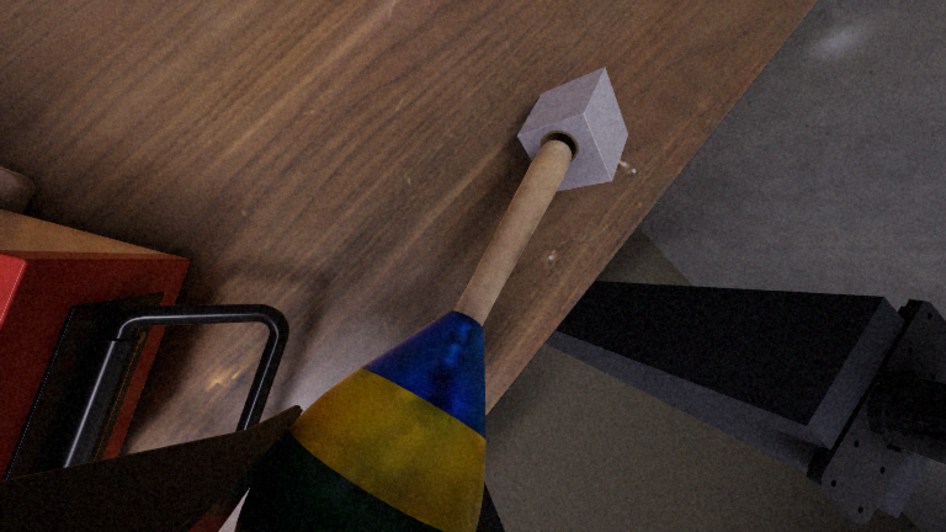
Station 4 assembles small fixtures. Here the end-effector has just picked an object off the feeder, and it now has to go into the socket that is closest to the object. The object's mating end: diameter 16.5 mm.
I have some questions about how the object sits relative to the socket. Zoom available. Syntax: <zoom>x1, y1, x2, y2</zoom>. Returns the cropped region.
<zoom>480, 100, 660, 280</zoom>
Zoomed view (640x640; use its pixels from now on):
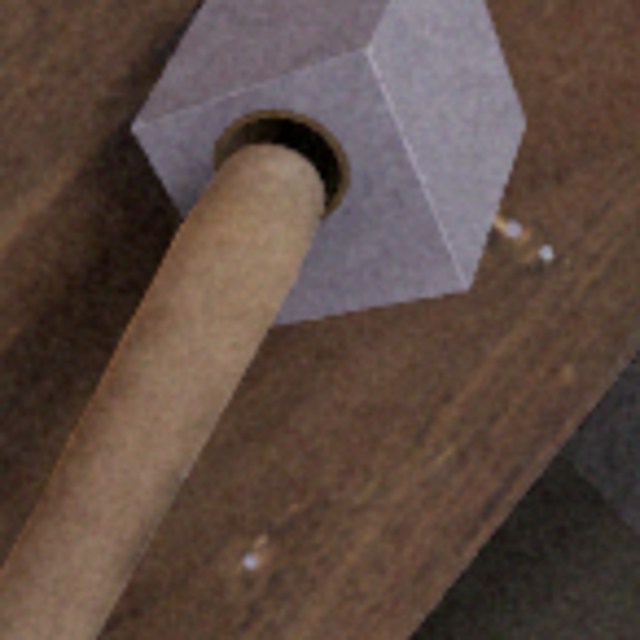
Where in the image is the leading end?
(276,181)
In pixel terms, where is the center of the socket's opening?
(279,170)
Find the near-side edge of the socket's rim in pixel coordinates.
(302,123)
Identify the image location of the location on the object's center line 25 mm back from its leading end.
(212,300)
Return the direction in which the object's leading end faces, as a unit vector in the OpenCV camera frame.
[0.45, -0.77, 0.46]
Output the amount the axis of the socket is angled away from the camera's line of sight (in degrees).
39.9°
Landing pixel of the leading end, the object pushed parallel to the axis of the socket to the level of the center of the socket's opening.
(292,147)
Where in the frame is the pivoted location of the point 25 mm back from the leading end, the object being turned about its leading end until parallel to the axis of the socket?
(218,304)
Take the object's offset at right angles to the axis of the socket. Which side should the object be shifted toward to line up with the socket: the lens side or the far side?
the far side
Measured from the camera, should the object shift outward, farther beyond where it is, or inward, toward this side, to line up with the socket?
Outward
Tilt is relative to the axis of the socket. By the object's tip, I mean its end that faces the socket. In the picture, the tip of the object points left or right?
right
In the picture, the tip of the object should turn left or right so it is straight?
left
